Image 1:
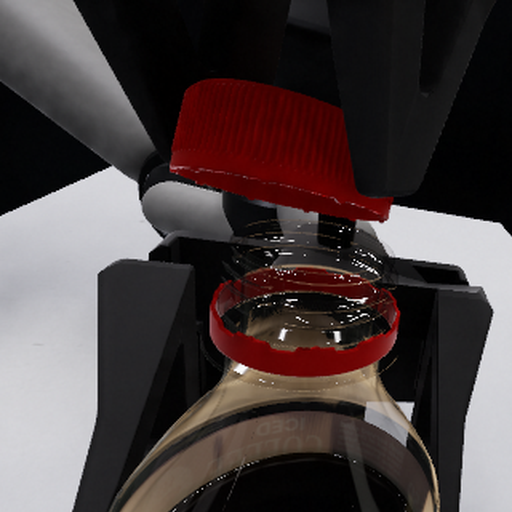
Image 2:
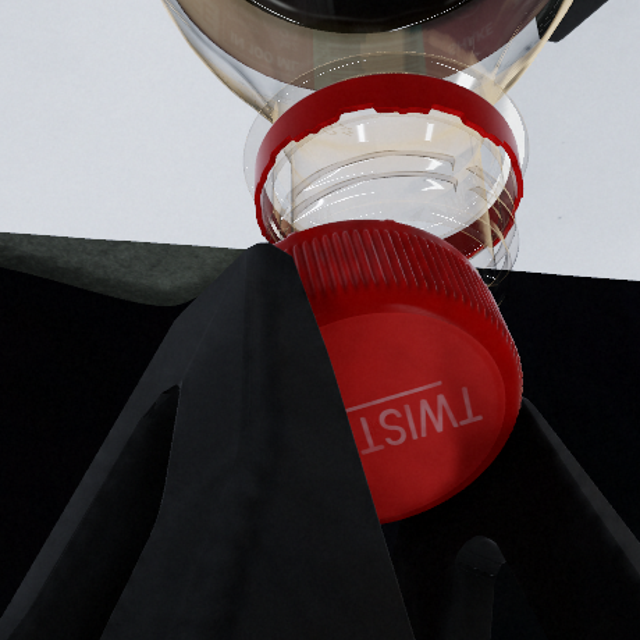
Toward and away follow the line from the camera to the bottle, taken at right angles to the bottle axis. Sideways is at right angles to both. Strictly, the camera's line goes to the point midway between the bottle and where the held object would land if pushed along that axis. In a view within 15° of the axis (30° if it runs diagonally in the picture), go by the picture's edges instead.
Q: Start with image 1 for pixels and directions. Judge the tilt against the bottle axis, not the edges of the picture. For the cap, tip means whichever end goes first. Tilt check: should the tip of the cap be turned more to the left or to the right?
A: right
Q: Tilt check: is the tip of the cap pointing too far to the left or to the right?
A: left
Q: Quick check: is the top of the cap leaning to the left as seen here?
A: No.
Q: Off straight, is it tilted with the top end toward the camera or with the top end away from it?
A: Top away
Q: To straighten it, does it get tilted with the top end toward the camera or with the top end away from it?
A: Top toward
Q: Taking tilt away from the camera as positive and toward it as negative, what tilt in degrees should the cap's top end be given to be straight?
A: -23°
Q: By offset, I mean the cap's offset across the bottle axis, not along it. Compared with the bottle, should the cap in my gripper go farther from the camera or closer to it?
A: It should go farther from the camera.
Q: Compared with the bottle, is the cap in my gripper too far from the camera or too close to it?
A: It's too close to the camera.
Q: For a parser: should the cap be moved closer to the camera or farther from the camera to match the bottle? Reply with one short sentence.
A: It should be moved farther from the camera.
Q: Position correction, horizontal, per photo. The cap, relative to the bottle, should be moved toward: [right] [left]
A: Right
